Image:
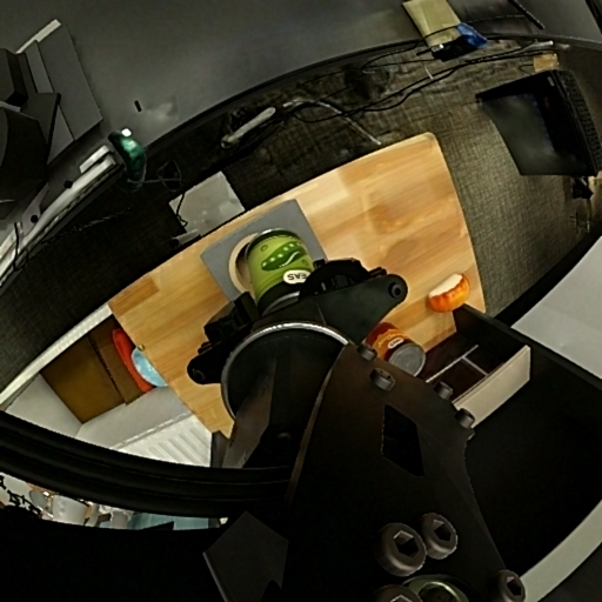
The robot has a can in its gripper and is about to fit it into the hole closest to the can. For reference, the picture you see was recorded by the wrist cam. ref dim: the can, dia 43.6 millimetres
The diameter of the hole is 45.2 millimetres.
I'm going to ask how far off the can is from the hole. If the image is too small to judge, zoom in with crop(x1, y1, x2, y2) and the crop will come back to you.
crop(200, 150, 370, 320)
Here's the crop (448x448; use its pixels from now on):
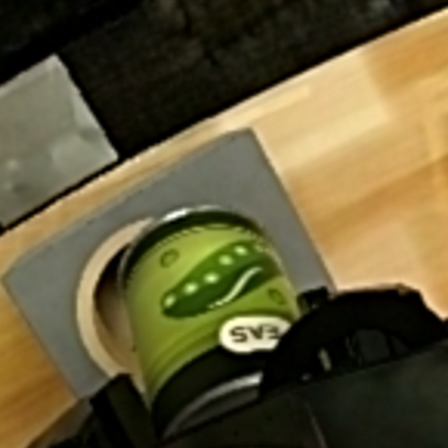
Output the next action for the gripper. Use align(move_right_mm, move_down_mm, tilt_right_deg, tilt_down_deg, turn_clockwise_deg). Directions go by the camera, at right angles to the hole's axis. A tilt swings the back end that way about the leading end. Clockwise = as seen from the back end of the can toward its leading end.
align(-7.1, 14.0, -7, -32, 0)
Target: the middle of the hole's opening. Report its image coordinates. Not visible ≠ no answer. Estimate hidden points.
(167, 307)
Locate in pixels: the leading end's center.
(196, 267)
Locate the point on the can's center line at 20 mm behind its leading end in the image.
(213, 317)
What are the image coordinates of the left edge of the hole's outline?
(91, 311)
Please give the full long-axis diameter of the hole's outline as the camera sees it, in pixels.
152 px
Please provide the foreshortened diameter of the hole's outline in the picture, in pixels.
148 px
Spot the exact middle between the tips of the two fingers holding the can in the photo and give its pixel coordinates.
(235, 387)
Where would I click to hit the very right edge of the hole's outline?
(242, 304)
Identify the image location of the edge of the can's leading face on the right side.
(272, 259)
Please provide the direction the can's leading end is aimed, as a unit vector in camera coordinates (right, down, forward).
[-0.28, -0.75, 0.60]
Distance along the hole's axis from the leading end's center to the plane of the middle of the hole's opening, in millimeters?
Unclear when looking along the axis: about 13 to 37 mm. A look from the side would settle it.
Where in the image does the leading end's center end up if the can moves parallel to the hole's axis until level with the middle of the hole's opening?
(190, 259)
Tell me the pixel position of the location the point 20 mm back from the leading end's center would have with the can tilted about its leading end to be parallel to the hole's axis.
(205, 278)
